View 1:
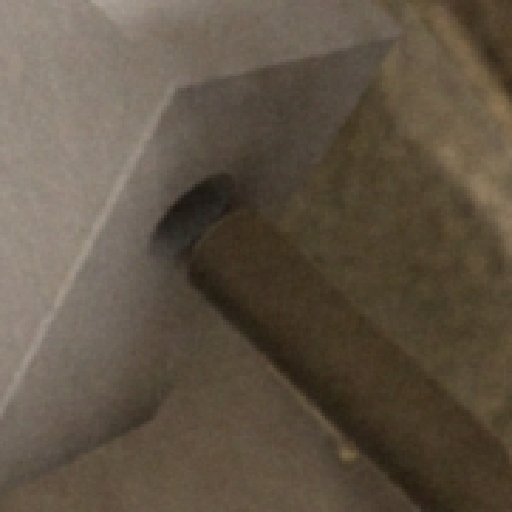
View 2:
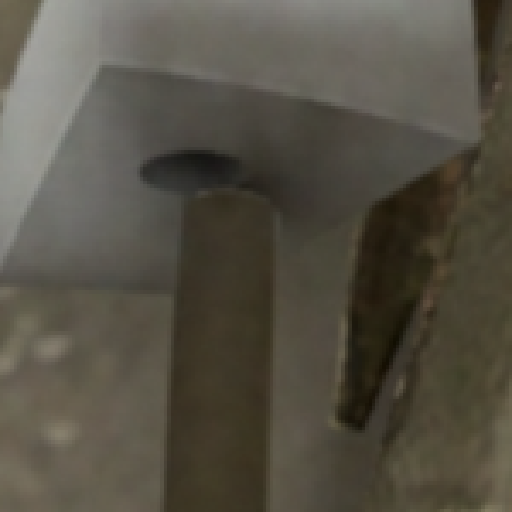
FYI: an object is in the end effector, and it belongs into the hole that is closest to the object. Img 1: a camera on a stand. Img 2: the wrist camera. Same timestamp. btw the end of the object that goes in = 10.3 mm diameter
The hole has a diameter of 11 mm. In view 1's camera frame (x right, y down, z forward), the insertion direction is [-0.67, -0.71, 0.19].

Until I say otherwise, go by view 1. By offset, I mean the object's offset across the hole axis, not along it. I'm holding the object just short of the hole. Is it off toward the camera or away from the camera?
It's off away from the camera.

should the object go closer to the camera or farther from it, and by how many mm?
closer to the camera, 6.5 mm

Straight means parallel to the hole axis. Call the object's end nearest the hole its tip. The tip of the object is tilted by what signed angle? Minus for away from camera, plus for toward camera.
-7°
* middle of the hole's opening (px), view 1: [191, 216]
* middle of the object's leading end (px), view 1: [220, 245]
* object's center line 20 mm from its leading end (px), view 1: [356, 376]
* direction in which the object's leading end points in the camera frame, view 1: [-0.67, -0.67, 0.32]
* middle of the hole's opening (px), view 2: [194, 173]
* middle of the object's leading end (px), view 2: [229, 209]
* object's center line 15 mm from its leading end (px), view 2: [222, 333]
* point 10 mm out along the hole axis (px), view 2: [193, 261]
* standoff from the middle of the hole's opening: 1.9 mm
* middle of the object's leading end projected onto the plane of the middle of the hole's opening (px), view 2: [229, 193]
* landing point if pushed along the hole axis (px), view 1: [208, 232]

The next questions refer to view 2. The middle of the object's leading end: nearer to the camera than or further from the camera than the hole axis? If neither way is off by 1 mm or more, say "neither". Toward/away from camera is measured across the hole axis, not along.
further

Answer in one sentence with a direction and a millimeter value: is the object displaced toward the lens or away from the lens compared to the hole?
It is displaced 5.4 mm away from the lens.
